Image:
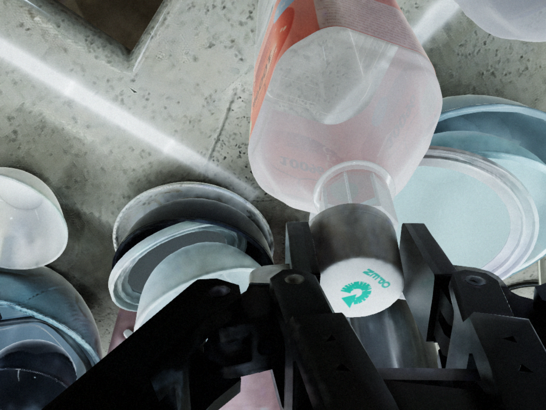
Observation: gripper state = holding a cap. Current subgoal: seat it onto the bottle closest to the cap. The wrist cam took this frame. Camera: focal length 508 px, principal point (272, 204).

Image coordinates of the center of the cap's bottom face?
(347, 238)
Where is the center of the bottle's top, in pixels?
(360, 233)
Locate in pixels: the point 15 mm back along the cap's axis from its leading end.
(353, 270)
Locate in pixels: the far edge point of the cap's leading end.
(353, 269)
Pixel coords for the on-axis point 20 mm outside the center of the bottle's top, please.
(368, 274)
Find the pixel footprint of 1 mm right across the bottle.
2.8
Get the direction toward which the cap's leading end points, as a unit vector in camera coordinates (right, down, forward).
[0.00, -0.64, 0.77]
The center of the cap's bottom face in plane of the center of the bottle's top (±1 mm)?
No
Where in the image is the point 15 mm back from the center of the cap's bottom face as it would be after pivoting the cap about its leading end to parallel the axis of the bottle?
(353, 270)
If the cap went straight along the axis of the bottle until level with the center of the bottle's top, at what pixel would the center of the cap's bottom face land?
(346, 227)
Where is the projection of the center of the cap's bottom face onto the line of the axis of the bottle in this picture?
(362, 244)
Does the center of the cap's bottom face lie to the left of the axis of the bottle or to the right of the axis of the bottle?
Left
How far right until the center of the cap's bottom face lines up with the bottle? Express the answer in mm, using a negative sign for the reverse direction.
5
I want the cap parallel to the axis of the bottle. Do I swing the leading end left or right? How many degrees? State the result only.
0°
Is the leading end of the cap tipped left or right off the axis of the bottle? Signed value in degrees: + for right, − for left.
0
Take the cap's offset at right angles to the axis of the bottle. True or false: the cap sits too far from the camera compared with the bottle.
False
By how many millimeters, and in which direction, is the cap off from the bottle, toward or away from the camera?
4 mm toward the camera
